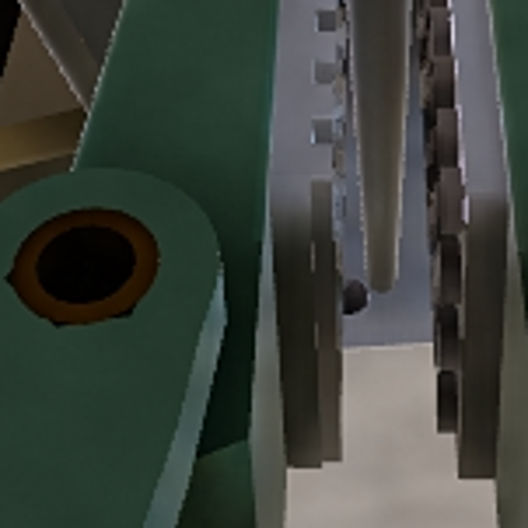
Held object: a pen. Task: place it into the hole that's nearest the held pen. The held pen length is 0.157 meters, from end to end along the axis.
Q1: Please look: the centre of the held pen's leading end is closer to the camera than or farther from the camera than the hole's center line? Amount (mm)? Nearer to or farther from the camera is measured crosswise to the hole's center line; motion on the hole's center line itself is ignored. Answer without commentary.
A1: 2.2 mm closer
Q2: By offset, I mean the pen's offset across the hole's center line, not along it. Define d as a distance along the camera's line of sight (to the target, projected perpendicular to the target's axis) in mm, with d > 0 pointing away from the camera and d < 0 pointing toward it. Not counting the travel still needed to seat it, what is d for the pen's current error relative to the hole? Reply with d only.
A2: -2.2
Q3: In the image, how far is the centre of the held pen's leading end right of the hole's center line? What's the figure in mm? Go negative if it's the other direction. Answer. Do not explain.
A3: 4.5
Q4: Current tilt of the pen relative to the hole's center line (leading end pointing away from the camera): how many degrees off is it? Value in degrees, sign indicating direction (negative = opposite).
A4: 10
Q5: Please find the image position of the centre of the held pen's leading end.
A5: (381, 282)
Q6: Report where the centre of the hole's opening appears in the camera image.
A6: (346, 296)
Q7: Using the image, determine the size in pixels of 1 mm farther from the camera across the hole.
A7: 6.1
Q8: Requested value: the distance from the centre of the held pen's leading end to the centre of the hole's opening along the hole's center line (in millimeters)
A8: 5.6
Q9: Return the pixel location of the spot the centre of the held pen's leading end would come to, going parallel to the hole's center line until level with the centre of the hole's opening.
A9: (380, 311)
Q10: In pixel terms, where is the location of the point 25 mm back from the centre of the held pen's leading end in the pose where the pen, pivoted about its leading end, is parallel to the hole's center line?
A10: (384, 140)
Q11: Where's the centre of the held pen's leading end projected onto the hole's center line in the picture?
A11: (347, 267)
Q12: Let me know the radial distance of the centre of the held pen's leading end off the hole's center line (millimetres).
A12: 5.0
